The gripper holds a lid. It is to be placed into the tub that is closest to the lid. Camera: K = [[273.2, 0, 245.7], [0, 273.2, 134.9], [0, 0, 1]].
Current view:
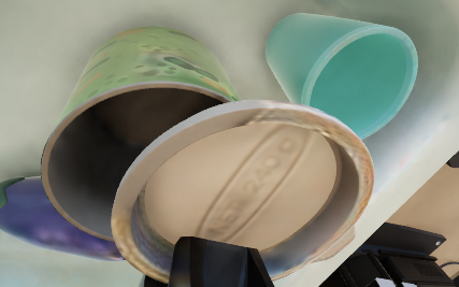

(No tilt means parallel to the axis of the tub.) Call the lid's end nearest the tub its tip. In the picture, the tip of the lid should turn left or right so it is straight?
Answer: left

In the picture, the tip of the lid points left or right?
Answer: right
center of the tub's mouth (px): x=166, y=178
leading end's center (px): x=244, y=192
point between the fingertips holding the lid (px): x=195, y=258
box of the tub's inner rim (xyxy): [49, 87, 259, 242]
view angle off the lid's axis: 48°

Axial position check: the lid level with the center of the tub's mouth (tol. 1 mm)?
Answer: no
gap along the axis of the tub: 13 mm
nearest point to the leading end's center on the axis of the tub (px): x=168, y=212
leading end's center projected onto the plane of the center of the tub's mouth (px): x=233, y=162
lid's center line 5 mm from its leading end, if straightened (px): x=250, y=206
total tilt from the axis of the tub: 5°
